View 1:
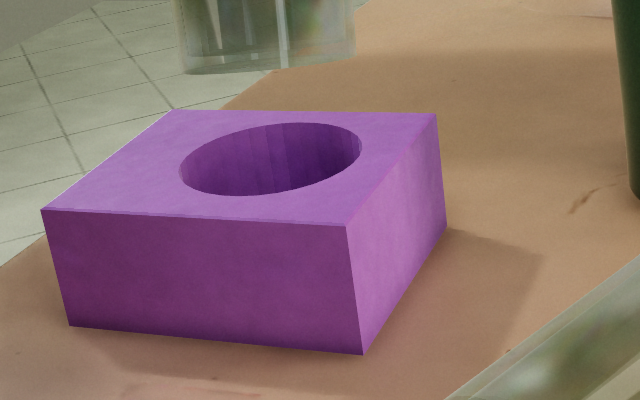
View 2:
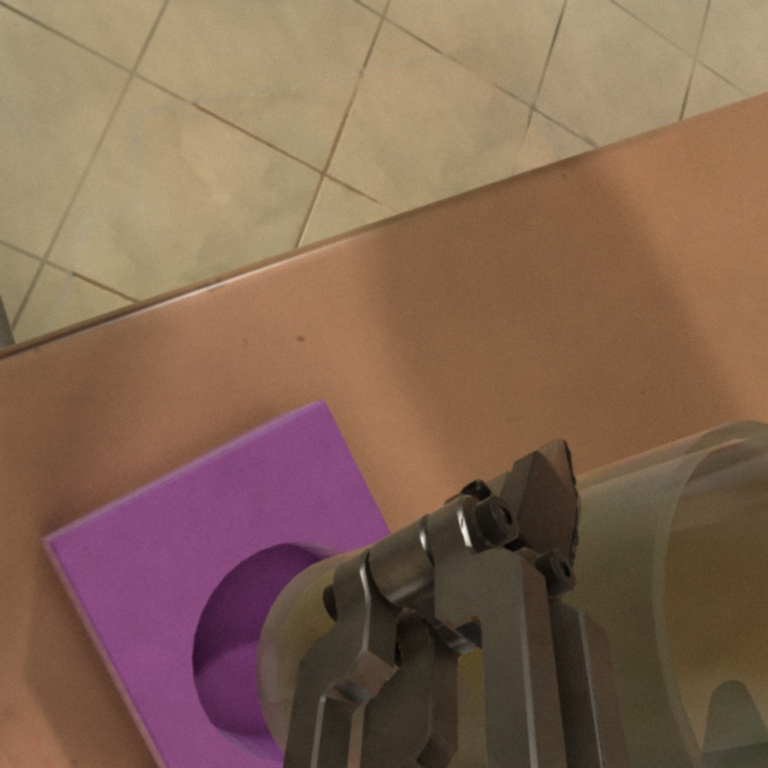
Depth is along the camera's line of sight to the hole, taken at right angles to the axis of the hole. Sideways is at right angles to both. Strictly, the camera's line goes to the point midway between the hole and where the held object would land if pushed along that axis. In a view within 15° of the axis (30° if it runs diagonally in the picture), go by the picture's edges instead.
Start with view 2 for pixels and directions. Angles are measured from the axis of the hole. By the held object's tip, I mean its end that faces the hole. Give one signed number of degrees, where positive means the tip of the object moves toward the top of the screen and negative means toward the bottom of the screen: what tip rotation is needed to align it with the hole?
12
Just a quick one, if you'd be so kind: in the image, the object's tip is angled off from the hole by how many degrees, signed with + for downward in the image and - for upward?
+12°
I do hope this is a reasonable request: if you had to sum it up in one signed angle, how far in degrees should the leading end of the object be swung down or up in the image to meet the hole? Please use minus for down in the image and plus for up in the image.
+12°
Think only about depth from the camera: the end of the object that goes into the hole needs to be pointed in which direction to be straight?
Away from the camera
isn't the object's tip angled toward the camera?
yes
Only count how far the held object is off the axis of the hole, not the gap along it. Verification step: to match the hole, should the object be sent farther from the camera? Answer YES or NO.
NO
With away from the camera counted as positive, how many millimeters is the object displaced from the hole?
5 mm
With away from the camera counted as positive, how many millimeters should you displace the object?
-5 mm
